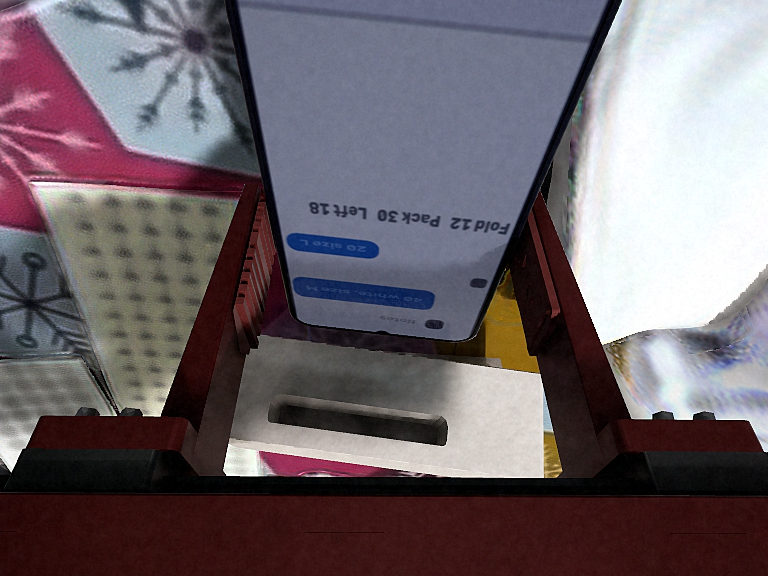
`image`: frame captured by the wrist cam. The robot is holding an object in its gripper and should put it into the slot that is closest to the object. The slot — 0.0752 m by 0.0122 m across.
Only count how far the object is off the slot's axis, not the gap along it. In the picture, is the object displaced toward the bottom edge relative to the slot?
No
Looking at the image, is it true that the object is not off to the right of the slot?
No
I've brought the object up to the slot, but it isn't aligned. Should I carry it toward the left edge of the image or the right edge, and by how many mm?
The left edge, 8.5 mm
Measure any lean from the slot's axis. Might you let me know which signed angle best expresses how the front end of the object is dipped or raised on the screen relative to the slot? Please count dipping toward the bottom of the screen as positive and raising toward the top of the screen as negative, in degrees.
+11°
